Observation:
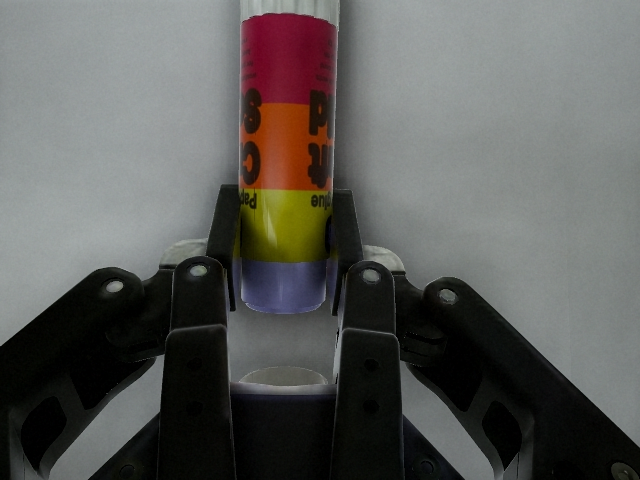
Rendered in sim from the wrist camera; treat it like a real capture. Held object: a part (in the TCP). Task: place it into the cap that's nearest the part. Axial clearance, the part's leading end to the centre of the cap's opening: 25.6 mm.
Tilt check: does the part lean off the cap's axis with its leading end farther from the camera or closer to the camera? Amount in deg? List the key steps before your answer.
If it were straight, the part would be seen about 76° from end-on
It's seen about 75° from end-on
Its tail end leans 76 - 75 = 1° closer to the camera, so its leading end points farther from the camera
Answer: Farther, 1°
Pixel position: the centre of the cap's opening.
(283, 382)
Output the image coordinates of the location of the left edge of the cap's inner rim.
(241, 383)
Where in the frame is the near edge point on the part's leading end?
(283, 314)
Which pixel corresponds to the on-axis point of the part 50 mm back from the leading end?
(286, 146)
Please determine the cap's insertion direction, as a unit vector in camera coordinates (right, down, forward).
[-0.02, 0.99, 0.11]
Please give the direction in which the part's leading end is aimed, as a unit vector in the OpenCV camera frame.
[-0.03, 0.99, 0.12]
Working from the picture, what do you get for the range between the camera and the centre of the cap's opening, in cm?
15.9 cm
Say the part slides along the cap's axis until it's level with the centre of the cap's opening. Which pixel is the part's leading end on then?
(282, 380)
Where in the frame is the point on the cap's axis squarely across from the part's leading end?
(283, 305)
